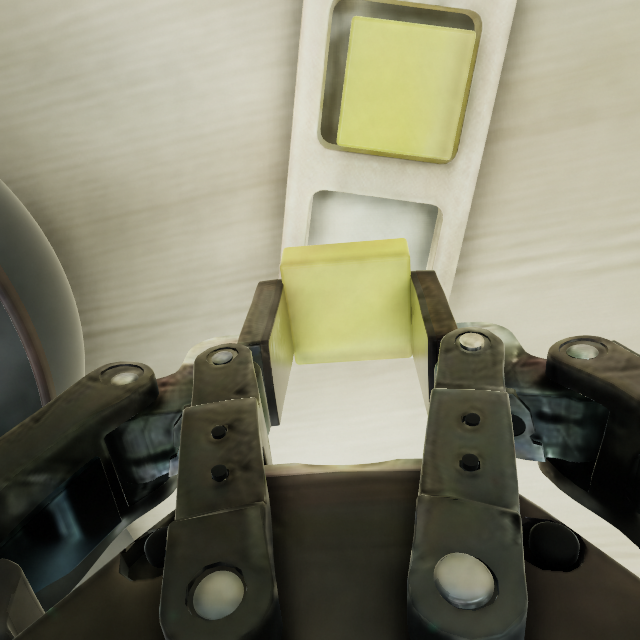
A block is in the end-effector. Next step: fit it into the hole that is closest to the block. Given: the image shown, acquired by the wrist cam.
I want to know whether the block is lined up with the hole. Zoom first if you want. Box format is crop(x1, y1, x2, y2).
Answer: crop(220, 110, 570, 460)
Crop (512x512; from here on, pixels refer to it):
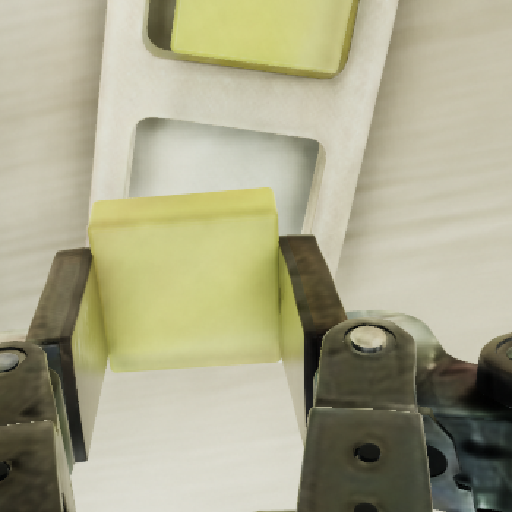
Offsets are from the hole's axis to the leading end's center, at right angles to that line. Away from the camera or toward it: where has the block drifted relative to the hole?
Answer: Away from it
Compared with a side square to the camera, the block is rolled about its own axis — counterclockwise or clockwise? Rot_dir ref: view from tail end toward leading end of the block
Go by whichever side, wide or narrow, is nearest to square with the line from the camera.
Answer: Counterclockwise
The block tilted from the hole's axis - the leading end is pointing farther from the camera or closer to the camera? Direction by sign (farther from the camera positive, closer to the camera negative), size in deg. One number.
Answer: -10
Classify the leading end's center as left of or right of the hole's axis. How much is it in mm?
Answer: Left, 4.9 mm
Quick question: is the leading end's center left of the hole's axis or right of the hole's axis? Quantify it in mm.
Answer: Left, 4.9 mm
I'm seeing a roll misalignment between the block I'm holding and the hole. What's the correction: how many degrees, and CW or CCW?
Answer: 12° CW
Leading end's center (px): (188, 267)
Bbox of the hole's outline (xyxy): [113, 114, 330, 318]
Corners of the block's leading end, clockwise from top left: (91, 198), (273, 184), (277, 330), (114, 341)
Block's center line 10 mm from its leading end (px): (188, 296)
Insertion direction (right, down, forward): [0.08, -0.40, 0.91]
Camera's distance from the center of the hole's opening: 17.9 cm
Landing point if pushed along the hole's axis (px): (192, 233)
